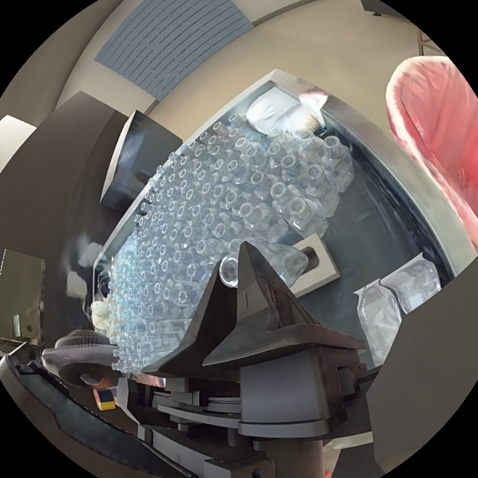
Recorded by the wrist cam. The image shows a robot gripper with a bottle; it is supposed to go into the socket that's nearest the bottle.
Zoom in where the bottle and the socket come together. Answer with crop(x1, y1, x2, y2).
crop(200, 210, 350, 360)
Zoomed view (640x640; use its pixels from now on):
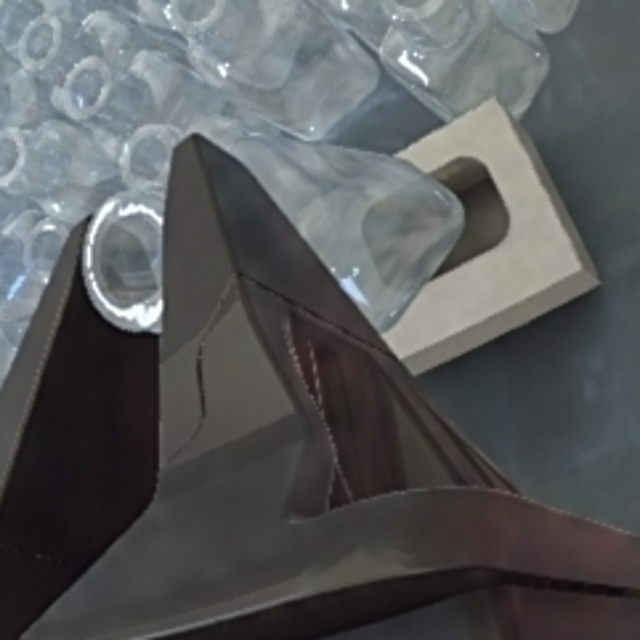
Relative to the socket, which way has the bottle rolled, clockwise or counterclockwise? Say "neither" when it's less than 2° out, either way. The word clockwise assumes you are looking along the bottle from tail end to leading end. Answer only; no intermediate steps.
Counterclockwise
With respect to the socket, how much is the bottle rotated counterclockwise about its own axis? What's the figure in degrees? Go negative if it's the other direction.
26
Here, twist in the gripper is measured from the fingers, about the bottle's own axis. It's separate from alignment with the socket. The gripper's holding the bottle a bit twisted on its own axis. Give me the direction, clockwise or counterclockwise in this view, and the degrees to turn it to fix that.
Clockwise, 23°
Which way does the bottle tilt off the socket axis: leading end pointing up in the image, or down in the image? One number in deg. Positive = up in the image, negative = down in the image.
9
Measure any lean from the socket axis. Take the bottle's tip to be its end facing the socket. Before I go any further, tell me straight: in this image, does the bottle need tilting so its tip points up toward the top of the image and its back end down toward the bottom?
No
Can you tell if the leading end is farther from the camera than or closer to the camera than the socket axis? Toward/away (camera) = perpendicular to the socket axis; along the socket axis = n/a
Closer
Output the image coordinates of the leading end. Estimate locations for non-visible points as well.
x=391, y=247
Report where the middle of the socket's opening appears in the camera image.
x=434, y=224
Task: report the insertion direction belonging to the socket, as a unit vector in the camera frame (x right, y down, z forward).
[0.58, 0.24, 0.78]
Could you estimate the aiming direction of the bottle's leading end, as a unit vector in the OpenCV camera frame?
[0.63, 0.10, 0.77]
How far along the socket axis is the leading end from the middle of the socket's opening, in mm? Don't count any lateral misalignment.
30.3 mm
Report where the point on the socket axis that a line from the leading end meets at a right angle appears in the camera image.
x=392, y=204
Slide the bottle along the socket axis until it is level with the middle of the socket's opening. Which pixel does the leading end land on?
x=433, y=261
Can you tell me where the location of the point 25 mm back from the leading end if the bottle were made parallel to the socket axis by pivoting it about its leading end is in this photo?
x=344, y=231
